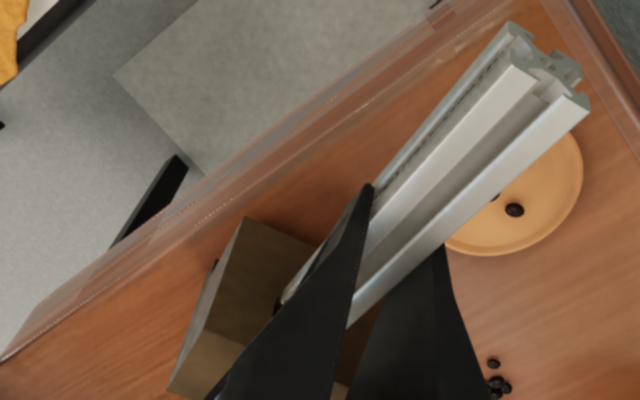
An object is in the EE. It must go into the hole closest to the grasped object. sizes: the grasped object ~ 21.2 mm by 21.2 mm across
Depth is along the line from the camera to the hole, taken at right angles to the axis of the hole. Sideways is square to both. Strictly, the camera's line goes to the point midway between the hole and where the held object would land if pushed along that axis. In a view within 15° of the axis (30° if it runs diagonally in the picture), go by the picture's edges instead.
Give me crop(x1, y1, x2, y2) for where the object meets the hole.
crop(170, 130, 440, 400)
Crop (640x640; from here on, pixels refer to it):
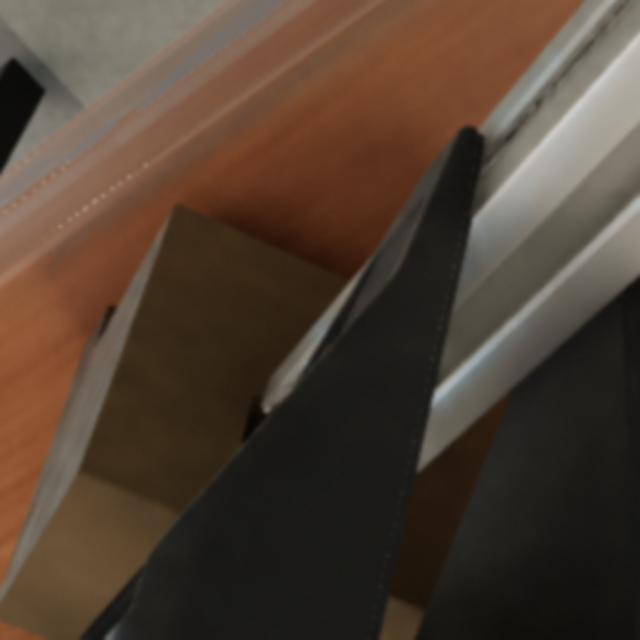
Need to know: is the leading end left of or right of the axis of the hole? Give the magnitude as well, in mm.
0.2 mm left
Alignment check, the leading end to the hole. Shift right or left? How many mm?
0.2 mm right
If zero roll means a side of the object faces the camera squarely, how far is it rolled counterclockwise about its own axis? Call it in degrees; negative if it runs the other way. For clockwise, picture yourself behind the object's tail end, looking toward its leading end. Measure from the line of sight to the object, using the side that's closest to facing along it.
24
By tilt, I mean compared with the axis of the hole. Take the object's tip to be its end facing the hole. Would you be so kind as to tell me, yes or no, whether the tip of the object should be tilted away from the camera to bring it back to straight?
No
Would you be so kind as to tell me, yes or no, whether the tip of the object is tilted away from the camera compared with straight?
Yes
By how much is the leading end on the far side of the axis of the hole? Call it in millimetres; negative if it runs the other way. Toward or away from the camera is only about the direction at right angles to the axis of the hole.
-3.0
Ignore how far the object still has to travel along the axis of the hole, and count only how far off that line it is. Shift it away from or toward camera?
Away
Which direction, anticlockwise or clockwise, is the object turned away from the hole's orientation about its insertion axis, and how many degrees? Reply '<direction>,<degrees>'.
clockwise,2
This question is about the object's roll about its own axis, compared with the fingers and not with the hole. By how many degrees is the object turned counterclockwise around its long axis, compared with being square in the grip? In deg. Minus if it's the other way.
-3
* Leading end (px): (312, 450)
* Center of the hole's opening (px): (300, 466)
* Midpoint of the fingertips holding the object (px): (536, 195)
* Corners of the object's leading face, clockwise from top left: (272, 372), (381, 425), (354, 533), (236, 478)
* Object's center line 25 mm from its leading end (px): (379, 380)
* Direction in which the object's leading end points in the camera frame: [-0.43, 0.58, 0.69]
